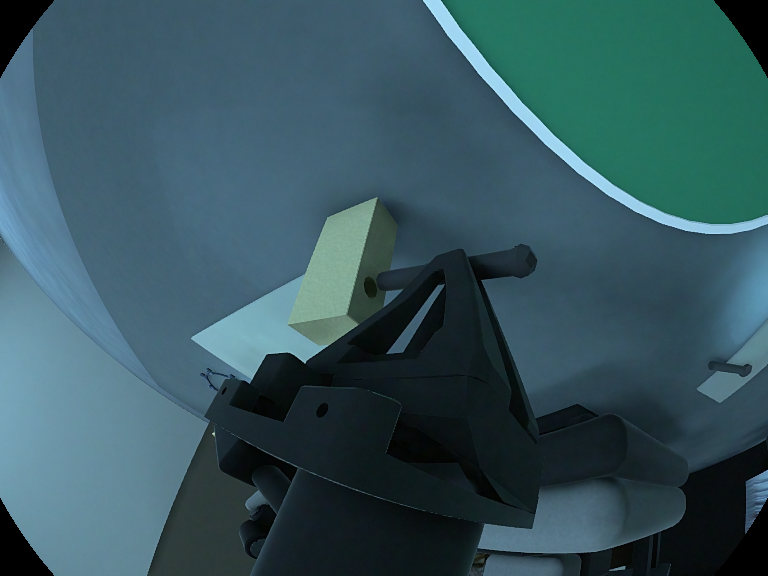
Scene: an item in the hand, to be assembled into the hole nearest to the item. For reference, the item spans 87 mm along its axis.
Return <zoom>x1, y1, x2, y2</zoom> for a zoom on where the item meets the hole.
<zoom>330, 230, 440, 340</zoom>
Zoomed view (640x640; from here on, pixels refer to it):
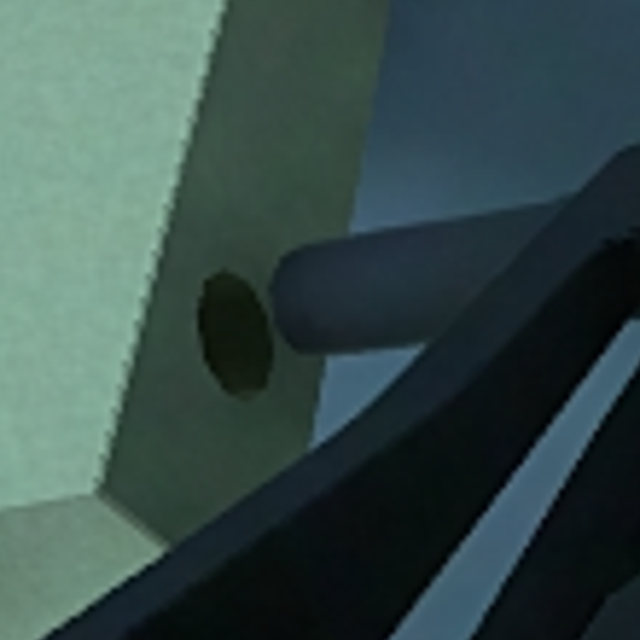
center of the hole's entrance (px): x=236, y=335
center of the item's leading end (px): x=312, y=300
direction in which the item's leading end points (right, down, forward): [-0.68, 0.09, 0.73]
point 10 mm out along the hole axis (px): x=323, y=315
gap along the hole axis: 8 mm
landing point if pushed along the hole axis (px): x=243, y=316

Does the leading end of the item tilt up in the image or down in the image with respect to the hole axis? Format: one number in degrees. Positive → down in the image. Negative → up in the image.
-3

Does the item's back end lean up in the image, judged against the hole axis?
no

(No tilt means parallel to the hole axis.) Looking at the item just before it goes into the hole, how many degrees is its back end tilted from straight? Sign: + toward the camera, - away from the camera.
+17°

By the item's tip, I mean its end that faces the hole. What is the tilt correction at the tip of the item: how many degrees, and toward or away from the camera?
17° toward the camera

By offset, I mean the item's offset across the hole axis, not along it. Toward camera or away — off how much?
2 mm away from the camera.

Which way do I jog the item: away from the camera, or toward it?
toward
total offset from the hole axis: 3 mm
